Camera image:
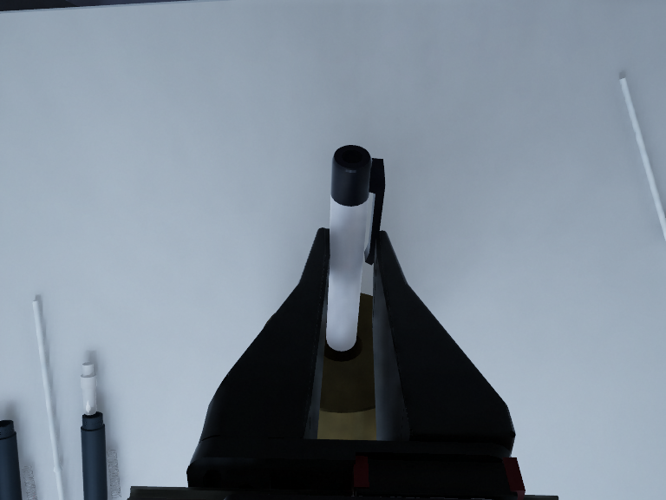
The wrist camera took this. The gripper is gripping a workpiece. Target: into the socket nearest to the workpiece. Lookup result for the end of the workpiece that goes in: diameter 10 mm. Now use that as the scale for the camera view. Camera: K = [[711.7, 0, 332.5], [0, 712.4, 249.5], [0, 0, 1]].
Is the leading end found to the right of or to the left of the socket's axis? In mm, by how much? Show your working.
Leading end at (341, 339), socket at (340, 345)
Gap along the axis ≈ 3.1 mm
Pushed straight in, it lands at (340, 345)
Its miss has a component of 0.3 px to the right
Scale that way ≈ 2.97 px/mm
Offset = 0.3 / 2.97 = 0.1 mm
Answer: 0.1 mm right
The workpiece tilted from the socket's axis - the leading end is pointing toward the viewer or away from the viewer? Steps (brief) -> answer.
If it were straight, the workpiece would be seen about 44° from end-on
It's seen about 35° from end-on
Its rear end leans 44 - 35 = 9° toward the viewer, so its leading end points away from the viewer
Answer: away
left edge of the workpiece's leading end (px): (326, 338)
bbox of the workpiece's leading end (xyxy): [326, 326, 356, 351]
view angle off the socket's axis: 43 degrees
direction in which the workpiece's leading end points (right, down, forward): [-0.03, 0.67, 0.74]
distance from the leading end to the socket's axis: 0.2 mm
